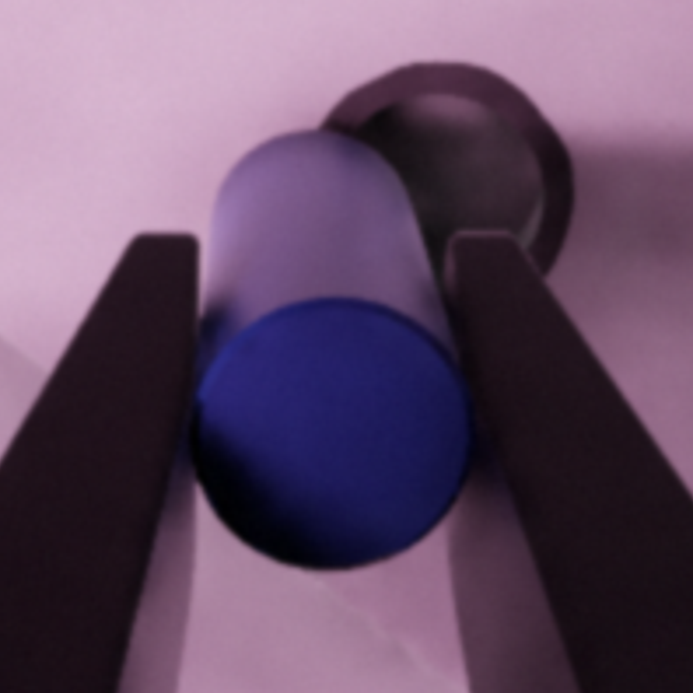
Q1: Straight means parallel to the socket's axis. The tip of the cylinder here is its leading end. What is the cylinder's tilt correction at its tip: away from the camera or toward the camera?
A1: The tip needs 7° toward the camera.

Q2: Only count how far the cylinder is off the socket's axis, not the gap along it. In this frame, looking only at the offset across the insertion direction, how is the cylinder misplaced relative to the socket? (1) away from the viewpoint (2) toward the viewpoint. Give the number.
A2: 1

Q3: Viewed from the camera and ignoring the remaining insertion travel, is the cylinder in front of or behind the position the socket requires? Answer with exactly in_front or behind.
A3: behind

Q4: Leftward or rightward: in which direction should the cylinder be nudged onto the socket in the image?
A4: Rightward

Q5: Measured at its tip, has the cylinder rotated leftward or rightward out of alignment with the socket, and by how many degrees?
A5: Leftward, 6°

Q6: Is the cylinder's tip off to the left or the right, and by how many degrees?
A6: The left, 6°

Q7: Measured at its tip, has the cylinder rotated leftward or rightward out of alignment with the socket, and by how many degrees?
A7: Leftward, 6°
